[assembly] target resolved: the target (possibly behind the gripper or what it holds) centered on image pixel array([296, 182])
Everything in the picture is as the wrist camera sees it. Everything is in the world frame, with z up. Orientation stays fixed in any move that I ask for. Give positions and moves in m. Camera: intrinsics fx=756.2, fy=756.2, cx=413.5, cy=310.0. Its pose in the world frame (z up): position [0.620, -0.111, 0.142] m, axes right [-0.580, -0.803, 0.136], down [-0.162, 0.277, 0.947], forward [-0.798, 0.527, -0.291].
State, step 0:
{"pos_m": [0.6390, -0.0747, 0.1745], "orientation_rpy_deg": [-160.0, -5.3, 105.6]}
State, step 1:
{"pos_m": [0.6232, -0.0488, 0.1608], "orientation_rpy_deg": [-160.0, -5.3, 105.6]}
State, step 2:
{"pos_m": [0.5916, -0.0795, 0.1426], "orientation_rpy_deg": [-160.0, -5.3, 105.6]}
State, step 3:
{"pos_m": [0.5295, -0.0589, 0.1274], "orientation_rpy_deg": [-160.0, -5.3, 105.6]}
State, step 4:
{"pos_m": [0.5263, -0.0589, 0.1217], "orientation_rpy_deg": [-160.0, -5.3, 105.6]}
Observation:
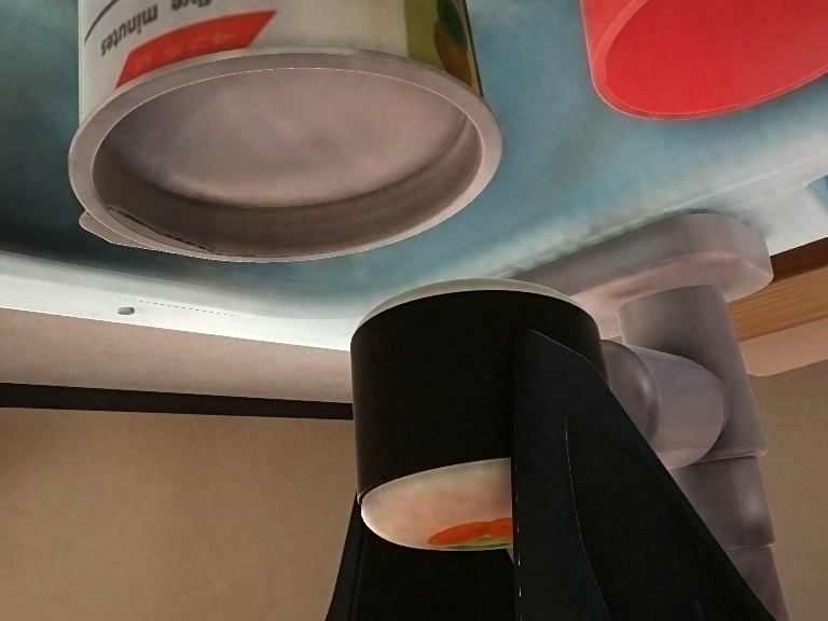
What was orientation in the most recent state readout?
[-160.0, -5.3, 105.6]
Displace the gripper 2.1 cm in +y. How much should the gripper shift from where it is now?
[0.0000, 0.0210, 0.0000]
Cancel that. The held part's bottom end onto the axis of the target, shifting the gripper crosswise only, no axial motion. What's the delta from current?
[0.0151, 0.0195, 0.0000]
